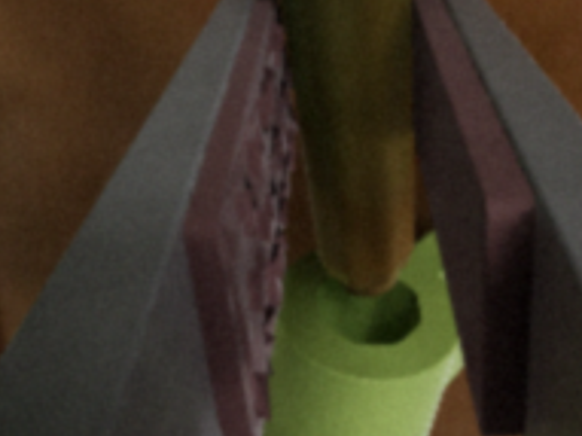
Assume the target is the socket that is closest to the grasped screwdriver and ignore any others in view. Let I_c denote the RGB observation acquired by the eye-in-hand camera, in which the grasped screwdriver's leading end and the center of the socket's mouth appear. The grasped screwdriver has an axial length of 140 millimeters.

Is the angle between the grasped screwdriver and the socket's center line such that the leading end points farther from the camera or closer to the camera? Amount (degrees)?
farther, 10 degrees
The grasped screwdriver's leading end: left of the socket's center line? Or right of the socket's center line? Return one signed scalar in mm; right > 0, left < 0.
-1.1
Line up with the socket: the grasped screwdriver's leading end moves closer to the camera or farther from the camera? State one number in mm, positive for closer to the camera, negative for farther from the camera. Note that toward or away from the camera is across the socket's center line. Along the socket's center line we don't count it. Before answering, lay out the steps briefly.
Leading end at [368, 277], socket at [369, 304]
Gap along the axis ≈ 1.2 mm
Pushed straight in, it lands at [367, 283]
Its miss has a component of 20.6 px farther from the camera
Scale that way ≈ 4.41 px/mm
Offset = 20.6 / 4.41 = 4.7 mm
Answer: +4.7
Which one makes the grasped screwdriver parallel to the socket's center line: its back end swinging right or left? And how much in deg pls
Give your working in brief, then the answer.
Leading end at [368, 277]
30 mm back along its center line: [357, 136]
If it were straight, that would be at [401, 119]
The difference has a component of 39.3 px left
At about 7.37 px/mm, that's 39.3 / 7.37 = 5.3 mm
Its back end leans asin(5.3 / 30) = 10° that way, so its leading end points right
Answer: right, 10 degrees
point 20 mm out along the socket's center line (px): [391, 204]
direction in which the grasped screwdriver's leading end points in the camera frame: [0.05, 0.72, 0.69]
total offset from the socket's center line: 4.8 mm
